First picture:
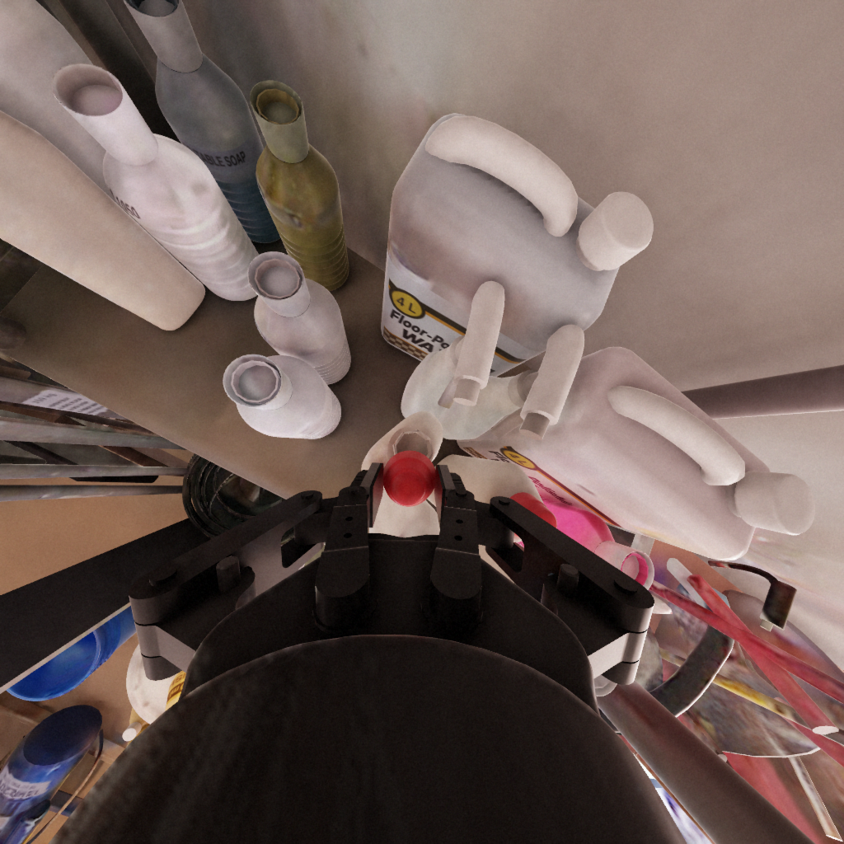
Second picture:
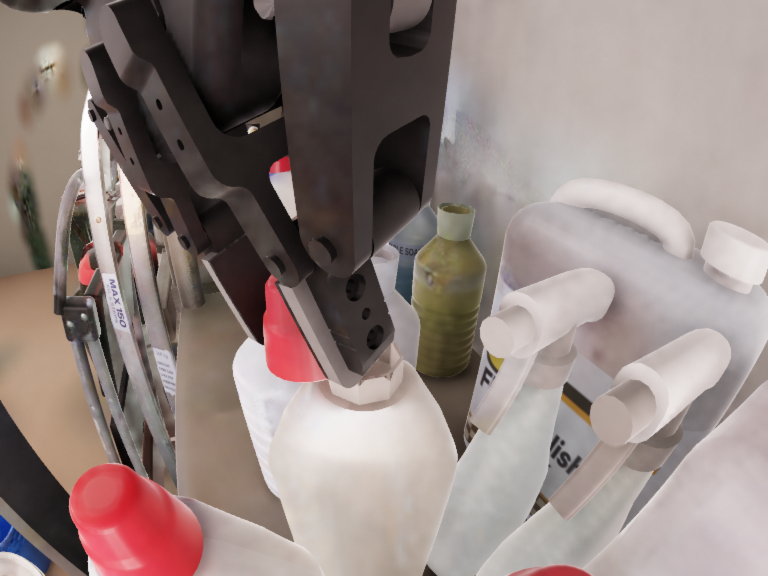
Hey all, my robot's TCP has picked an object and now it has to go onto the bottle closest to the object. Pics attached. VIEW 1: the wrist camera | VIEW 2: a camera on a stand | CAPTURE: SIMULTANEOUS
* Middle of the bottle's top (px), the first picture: x=414, y=449
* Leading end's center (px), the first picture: x=409, y=477
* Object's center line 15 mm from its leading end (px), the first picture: x=408, y=482
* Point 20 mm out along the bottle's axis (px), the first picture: x=419, y=450
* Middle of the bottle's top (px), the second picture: x=364, y=353
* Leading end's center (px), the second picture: x=318, y=350
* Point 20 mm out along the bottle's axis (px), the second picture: x=364, y=306
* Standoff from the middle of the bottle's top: 10 mm
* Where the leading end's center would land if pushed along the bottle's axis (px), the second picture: x=320, y=373
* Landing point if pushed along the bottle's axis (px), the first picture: x=407, y=475
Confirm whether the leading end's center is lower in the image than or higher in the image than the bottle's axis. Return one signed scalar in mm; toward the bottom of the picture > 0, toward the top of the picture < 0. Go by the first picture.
18
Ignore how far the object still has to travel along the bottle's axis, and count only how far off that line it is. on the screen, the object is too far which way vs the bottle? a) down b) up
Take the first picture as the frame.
a
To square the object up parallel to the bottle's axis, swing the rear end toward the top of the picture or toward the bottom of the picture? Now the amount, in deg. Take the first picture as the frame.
3 degrees up
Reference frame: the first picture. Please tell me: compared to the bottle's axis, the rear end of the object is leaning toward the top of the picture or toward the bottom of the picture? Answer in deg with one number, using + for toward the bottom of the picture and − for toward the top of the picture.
3
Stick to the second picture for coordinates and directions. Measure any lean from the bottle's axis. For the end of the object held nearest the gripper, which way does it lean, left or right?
left
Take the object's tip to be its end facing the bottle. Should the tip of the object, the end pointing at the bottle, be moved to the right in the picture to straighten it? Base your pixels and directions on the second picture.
No
